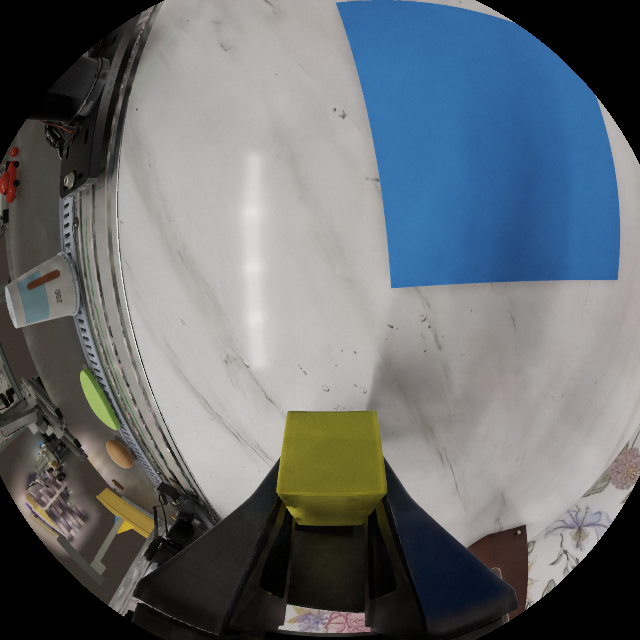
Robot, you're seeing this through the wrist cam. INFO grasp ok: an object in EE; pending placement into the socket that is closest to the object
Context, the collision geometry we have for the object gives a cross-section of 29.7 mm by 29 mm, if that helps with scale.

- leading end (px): (330, 498)
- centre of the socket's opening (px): (324, 507)
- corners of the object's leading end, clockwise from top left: (301, 472), (360, 472), (363, 525), (297, 525)
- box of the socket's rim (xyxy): [286, 479, 358, 537]
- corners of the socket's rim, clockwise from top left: (300, 479), (358, 485), (354, 537), (286, 528)
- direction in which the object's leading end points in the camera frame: [0.03, 0.84, 0.55]
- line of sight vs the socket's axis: 25 degrees
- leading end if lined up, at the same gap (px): (324, 499)
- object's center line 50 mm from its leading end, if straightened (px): (331, 433)
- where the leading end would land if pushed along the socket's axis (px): (330, 506)

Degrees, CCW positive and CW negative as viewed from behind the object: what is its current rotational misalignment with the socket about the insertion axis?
7°

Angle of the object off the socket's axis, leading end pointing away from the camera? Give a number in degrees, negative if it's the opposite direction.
12

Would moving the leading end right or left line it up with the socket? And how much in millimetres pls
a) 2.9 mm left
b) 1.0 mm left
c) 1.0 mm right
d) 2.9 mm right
a
